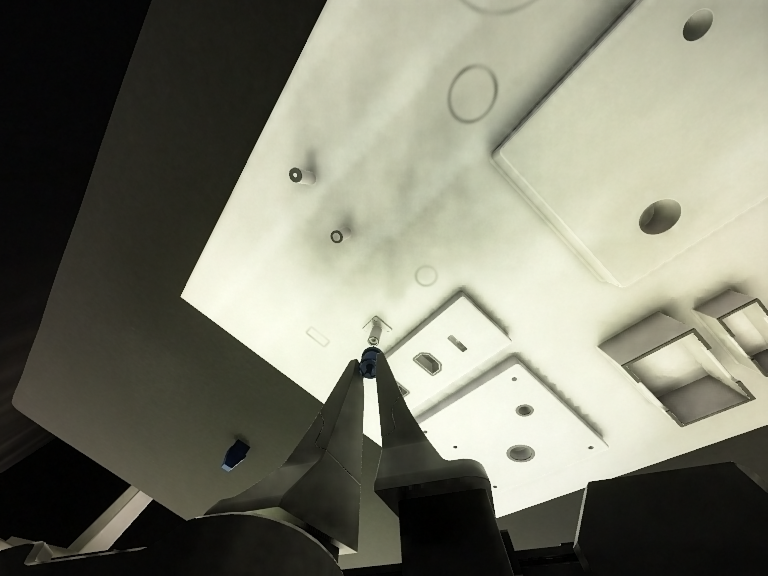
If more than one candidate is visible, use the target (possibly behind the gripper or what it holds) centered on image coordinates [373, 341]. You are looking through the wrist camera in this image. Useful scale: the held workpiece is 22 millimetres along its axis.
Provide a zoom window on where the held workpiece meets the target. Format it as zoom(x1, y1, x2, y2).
zoom(340, 330, 440, 430)
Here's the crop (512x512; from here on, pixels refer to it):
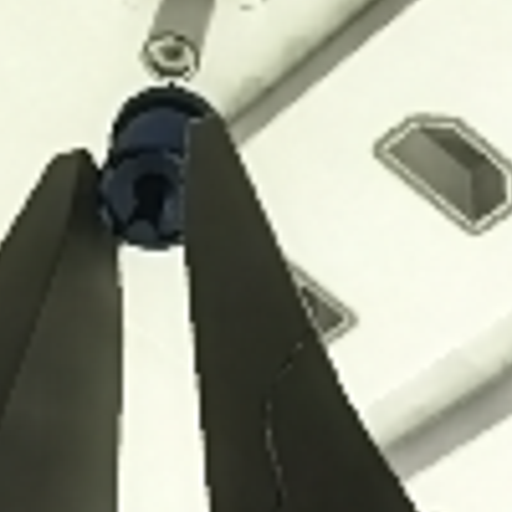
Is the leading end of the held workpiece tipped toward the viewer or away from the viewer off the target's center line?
Away
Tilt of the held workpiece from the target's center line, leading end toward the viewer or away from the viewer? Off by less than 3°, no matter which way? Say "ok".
Away
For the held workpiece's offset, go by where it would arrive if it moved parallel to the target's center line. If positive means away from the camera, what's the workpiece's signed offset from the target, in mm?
-2 mm
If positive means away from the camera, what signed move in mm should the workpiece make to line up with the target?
+2 mm
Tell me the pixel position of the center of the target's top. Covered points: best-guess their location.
[169, 60]
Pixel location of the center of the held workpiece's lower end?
[169, 136]
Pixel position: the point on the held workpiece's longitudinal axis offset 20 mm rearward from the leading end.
[144, 225]
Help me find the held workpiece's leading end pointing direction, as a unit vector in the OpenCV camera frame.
[0.09, -0.17, 0.98]
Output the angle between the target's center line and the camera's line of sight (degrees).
37°
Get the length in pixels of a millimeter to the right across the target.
7.2
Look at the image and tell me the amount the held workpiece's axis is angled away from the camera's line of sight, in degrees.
28°
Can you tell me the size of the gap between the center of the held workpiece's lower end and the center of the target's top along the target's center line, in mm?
17 mm
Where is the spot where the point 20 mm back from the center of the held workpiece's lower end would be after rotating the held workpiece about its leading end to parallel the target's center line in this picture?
[134, 255]
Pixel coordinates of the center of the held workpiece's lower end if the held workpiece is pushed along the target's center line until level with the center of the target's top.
[193, 57]
